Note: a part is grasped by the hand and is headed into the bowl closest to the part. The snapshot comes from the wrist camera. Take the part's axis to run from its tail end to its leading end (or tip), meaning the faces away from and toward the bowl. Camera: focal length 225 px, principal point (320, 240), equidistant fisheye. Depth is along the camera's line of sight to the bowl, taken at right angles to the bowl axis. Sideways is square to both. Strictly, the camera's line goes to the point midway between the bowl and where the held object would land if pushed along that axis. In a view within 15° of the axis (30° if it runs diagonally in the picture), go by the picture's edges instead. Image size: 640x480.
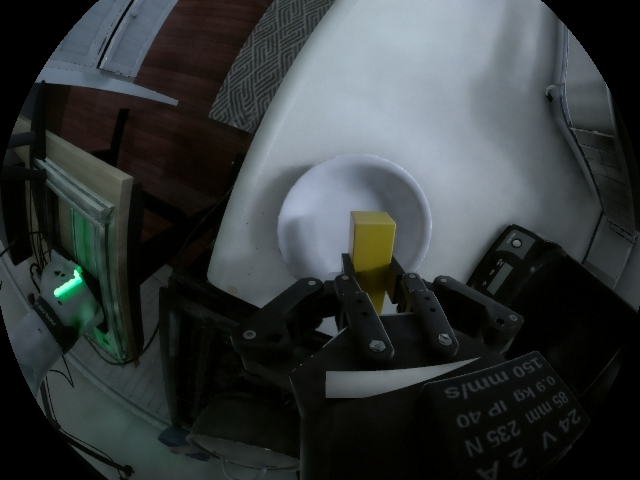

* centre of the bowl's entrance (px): (358, 236)
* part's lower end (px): (364, 260)
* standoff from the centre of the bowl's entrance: 19 mm
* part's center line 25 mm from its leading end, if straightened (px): (369, 276)
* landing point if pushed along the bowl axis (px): (360, 250)
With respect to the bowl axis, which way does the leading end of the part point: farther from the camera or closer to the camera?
closer
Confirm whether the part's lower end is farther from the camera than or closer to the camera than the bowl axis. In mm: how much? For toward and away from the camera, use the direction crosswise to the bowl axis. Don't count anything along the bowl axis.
farther, 13 mm
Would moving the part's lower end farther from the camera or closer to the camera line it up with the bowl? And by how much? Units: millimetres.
closer, 13 mm
